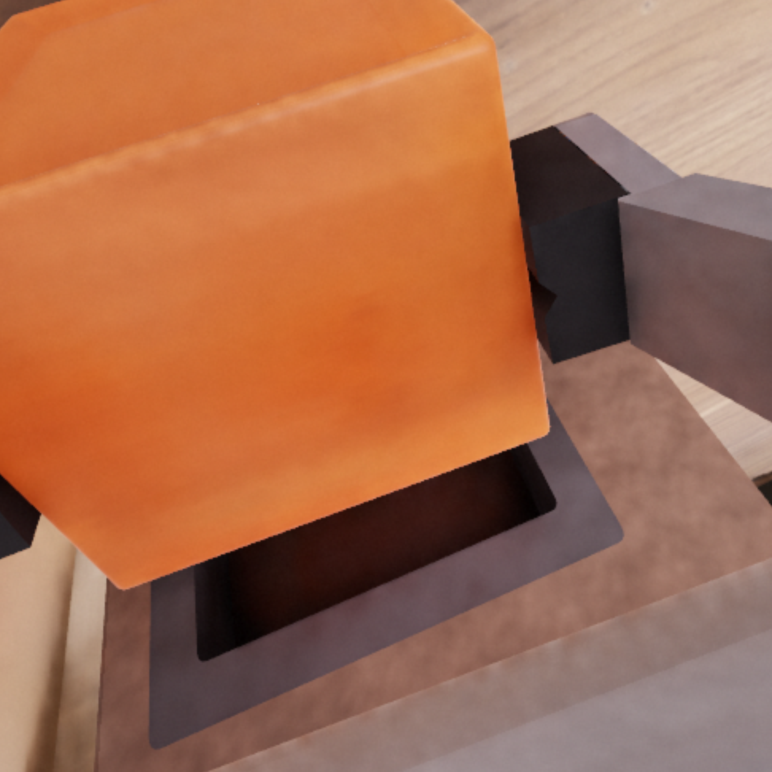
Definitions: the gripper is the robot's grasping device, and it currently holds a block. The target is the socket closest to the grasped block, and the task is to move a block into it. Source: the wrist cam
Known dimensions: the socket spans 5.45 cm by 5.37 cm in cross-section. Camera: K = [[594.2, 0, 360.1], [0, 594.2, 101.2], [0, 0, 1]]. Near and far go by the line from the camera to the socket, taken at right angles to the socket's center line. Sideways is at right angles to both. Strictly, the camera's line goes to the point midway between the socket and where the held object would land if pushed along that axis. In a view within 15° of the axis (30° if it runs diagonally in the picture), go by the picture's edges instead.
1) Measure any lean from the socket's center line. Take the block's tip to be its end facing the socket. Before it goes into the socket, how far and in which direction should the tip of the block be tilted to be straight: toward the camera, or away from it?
5° away from the camera

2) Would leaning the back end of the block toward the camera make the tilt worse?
No

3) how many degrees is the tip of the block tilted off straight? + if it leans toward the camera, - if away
+5°

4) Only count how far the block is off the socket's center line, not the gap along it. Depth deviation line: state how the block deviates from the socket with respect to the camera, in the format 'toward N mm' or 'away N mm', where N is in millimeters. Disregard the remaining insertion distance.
toward 1.0 mm

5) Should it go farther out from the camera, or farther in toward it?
Farther out from the camera, 1.0 mm.

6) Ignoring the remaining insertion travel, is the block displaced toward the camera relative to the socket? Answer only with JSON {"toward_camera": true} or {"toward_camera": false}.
{"toward_camera": true}

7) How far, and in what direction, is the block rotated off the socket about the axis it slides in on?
3 degrees clockwise

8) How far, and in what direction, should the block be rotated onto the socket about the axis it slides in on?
3 degrees counterclockwise

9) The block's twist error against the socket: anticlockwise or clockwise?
The twist error is clockwise.
